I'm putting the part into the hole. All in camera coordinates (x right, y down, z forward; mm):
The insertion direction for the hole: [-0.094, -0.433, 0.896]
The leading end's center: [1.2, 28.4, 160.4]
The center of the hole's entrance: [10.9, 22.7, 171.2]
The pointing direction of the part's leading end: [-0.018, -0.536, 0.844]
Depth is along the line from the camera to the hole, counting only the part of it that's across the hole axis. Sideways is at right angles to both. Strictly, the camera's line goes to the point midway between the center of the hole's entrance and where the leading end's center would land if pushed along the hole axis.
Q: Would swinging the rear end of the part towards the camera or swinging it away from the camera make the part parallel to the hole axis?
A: Towards
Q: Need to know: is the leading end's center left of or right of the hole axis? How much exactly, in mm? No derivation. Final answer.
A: 10.7 mm left
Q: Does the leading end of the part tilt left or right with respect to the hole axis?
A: Right
